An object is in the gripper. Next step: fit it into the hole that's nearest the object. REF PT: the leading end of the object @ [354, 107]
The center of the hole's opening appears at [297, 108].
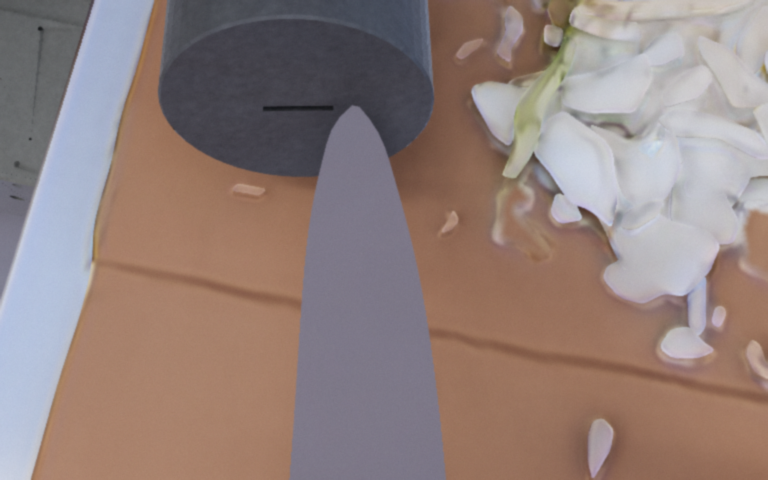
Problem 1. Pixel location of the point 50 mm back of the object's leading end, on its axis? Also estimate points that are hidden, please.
[358, 263]
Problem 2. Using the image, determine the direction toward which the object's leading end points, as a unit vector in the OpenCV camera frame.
[-0.04, -0.67, 0.74]
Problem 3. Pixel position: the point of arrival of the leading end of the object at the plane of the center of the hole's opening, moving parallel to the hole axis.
[354, 84]
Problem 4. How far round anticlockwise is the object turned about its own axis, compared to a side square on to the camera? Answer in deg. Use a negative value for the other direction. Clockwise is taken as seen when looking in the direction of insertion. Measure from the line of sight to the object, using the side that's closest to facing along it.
-2.0
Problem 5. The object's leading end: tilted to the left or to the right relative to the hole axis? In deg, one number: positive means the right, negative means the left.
0.5
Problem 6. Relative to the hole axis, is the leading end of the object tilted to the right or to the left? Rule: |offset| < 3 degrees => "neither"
neither
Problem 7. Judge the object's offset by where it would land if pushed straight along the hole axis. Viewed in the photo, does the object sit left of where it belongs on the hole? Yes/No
No
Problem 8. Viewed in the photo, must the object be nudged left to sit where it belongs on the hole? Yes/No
Yes
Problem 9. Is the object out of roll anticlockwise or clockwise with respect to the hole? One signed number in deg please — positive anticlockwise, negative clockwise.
-1.5
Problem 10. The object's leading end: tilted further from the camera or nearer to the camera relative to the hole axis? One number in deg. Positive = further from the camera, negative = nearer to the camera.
20.9
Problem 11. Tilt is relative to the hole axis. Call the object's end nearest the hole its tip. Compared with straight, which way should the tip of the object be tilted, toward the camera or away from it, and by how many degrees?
Toward the camera, 20.9°
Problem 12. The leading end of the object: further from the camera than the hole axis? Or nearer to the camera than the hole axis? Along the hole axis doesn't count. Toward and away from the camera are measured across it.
Nearer
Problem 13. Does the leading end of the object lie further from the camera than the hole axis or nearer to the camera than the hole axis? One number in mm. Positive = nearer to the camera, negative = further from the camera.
9.5
